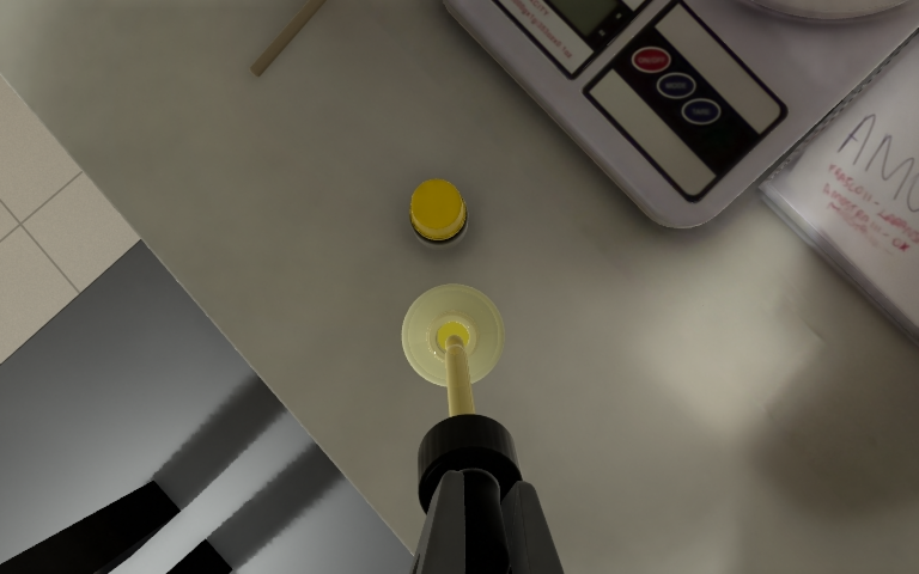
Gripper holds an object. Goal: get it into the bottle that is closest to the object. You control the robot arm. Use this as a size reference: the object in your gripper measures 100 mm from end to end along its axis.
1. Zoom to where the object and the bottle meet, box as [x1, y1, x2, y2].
[400, 320, 520, 440]
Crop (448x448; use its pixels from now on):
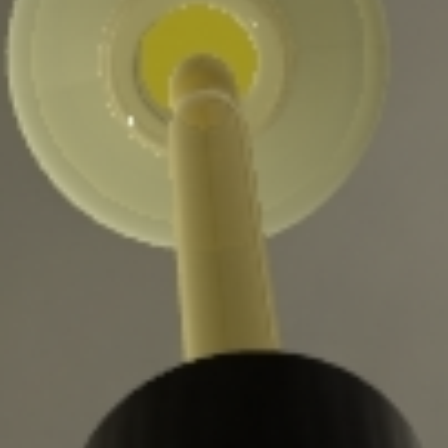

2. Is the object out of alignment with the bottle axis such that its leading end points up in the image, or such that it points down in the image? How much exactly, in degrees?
up, 24°

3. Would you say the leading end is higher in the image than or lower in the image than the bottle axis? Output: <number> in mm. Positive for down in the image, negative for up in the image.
0.2

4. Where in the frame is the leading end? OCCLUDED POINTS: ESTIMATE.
[201, 75]

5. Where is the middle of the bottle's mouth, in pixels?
[196, 66]

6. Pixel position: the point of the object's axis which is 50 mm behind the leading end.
[238, 403]

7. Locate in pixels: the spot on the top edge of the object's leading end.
[202, 45]

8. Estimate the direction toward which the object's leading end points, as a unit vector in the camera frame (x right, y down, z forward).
[-0.06, -0.36, 0.93]

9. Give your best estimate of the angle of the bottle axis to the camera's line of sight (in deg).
2°

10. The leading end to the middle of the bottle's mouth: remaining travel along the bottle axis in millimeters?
Can't tell exactly from nearly end-on: probably 4 to 28 mm. A look from the side would settle it.

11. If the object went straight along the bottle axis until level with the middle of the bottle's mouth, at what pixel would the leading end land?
[202, 69]
